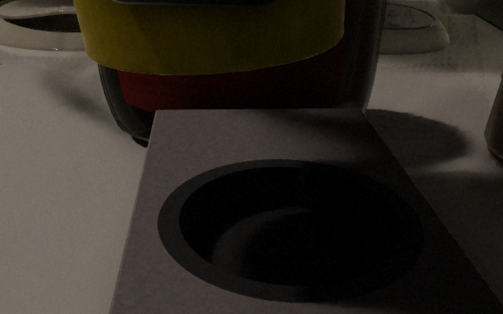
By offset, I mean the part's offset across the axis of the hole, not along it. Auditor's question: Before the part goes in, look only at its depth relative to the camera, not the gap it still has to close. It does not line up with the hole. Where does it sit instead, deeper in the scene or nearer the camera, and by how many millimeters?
Deeper in the scene, 2.2 mm

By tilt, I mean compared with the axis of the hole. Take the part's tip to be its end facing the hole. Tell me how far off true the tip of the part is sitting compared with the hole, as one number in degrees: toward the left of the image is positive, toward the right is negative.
-4°

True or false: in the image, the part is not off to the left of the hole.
False
